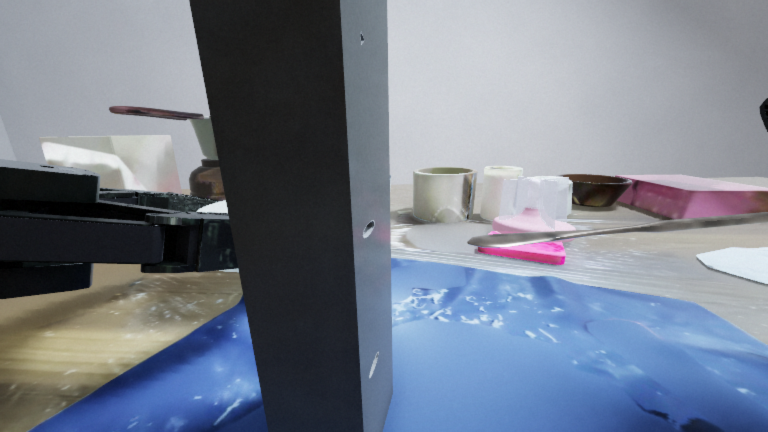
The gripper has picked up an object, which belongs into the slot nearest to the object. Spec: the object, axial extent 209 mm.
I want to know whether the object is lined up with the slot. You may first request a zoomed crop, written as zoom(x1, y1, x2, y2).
zoom(290, 72, 650, 432)
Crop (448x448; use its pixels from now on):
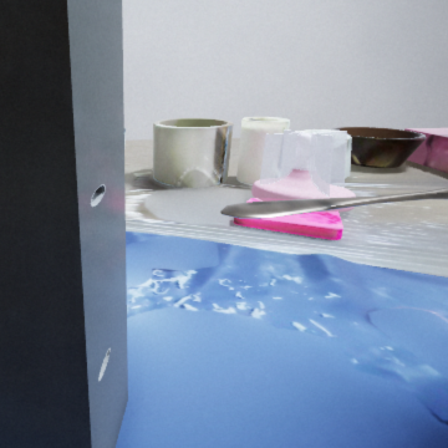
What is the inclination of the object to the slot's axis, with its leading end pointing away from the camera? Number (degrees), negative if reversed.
-25
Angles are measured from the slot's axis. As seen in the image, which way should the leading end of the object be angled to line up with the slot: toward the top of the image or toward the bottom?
top
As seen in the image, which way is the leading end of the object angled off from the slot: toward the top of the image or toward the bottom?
bottom
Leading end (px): (221, 212)
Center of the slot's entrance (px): (98, 195)
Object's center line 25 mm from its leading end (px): (315, 204)
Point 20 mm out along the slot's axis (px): (178, 200)
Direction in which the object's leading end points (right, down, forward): [-0.98, 0.06, -0.19]
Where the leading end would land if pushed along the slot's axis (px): (98, 203)
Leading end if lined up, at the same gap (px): (222, 203)
